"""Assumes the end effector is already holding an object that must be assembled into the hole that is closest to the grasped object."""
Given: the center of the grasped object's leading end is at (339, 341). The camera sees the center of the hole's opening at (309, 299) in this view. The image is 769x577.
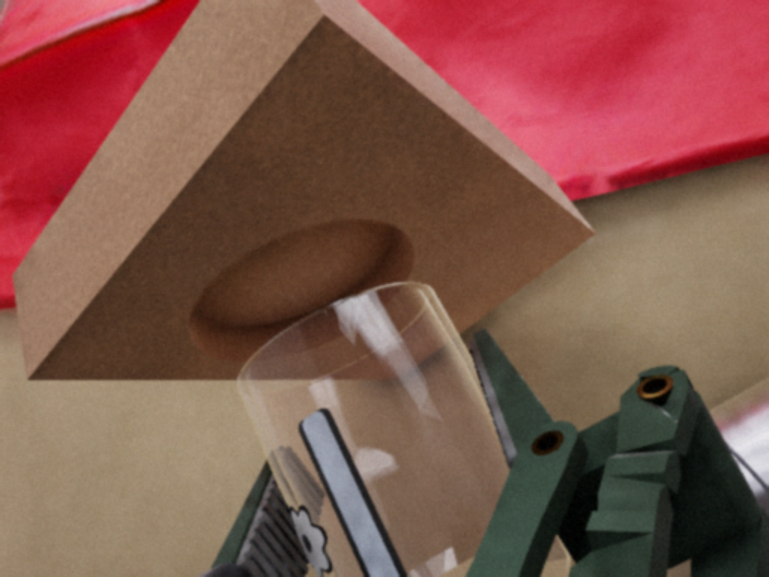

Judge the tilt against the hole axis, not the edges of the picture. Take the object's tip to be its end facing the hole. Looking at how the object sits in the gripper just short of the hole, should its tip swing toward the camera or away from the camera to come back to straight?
Its tip should swing 6° away from the camera.

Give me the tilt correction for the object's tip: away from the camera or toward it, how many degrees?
Away from the camera, 6°

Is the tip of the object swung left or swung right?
It's swung left.

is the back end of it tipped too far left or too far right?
right

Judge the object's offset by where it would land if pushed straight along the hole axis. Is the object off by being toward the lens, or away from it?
Away from the lens, 8.6 mm.

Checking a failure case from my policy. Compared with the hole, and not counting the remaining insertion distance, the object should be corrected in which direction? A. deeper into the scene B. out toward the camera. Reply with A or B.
B
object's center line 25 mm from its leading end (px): (373, 411)
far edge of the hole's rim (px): (329, 341)
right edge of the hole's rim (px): (414, 253)
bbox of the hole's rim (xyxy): [188, 219, 414, 361]
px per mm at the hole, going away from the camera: 1.5
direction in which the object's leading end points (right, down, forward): [-0.45, -0.82, 0.34]
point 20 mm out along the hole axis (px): (332, 352)
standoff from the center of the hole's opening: 13.8 mm
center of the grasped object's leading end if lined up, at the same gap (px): (325, 335)
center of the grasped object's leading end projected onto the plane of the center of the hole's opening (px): (323, 306)
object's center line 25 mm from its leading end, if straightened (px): (370, 410)
